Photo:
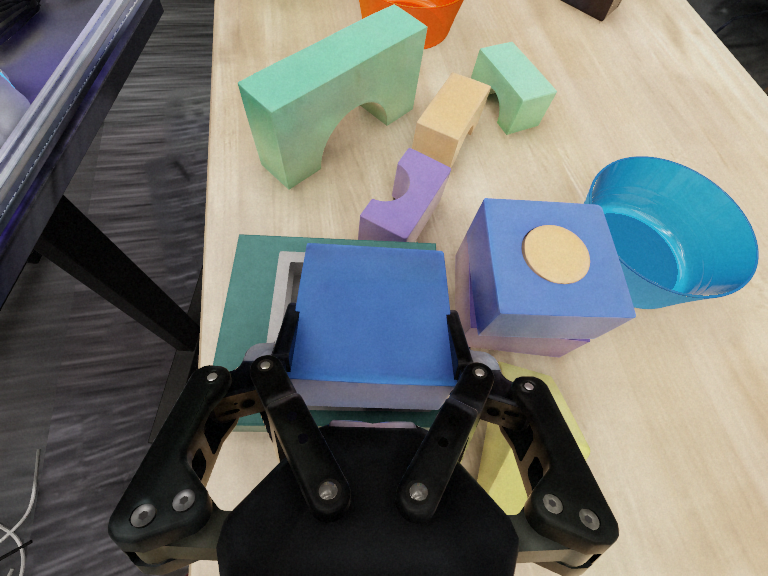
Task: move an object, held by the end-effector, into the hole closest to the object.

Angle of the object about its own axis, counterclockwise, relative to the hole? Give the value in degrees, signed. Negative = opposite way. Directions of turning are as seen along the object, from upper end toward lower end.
-1
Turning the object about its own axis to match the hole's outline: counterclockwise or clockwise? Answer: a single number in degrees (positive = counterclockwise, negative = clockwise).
1
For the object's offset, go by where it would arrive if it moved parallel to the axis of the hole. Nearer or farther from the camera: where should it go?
farther
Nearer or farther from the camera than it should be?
nearer
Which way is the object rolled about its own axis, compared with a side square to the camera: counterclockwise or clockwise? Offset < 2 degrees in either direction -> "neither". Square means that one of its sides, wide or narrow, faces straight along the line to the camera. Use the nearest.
counterclockwise
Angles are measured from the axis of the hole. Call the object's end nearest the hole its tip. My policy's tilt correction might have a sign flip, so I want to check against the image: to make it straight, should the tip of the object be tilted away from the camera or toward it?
The tip should be tilted away from the camera.
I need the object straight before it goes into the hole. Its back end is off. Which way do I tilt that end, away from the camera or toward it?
Toward the camera.
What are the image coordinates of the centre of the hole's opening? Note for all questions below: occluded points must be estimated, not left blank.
(351, 324)
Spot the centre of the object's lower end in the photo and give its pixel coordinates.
(370, 340)
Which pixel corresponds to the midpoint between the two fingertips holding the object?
(373, 309)
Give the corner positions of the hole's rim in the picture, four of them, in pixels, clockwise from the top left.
(289, 261), (415, 266), (420, 397), (273, 395)
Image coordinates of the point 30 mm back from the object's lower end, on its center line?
(373, 313)
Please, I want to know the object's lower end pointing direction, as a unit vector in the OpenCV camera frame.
[-0.08, 0.57, 0.82]
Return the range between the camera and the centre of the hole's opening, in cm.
22.3 cm
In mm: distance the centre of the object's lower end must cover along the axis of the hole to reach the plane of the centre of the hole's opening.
6.6 mm
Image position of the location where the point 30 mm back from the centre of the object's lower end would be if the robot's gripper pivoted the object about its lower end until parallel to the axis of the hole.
(373, 322)
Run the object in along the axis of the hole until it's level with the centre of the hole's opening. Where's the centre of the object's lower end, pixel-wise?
(369, 344)
